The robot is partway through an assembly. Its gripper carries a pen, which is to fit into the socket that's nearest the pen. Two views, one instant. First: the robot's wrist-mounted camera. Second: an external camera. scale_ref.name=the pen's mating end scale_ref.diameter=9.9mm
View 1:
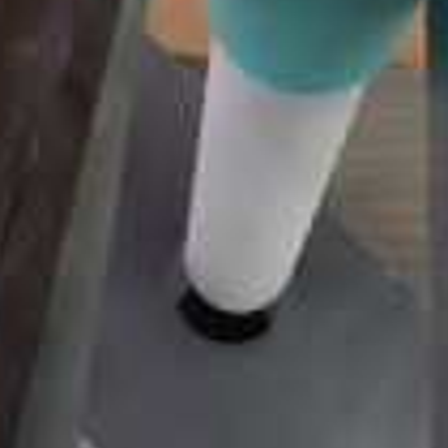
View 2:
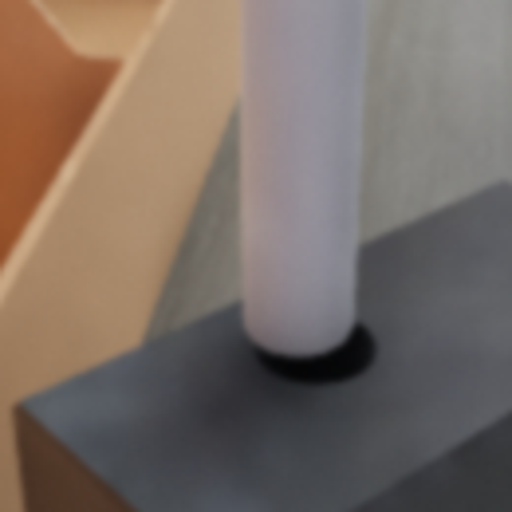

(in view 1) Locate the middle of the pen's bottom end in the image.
(239, 255)
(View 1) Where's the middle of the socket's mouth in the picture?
(232, 276)
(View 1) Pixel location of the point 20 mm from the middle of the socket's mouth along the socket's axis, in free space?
(242, 237)
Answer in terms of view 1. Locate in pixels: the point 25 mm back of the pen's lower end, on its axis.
(254, 198)
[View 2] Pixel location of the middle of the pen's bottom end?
(298, 329)
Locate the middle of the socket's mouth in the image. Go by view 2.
(315, 346)
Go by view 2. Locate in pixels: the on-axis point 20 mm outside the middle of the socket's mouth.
(322, 151)
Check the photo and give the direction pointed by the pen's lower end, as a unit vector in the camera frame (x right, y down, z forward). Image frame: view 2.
[-0.03, 0.85, 0.53]
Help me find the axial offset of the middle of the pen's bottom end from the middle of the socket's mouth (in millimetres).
1.3 mm
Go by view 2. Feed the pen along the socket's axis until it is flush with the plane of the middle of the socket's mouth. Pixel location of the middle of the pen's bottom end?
(298, 341)
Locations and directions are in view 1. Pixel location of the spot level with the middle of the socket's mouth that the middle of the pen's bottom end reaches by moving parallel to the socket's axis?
(238, 258)
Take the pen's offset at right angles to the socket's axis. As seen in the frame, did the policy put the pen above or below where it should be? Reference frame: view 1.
Above
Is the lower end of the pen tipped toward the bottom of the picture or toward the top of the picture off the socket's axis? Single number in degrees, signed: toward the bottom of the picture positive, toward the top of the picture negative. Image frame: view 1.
1
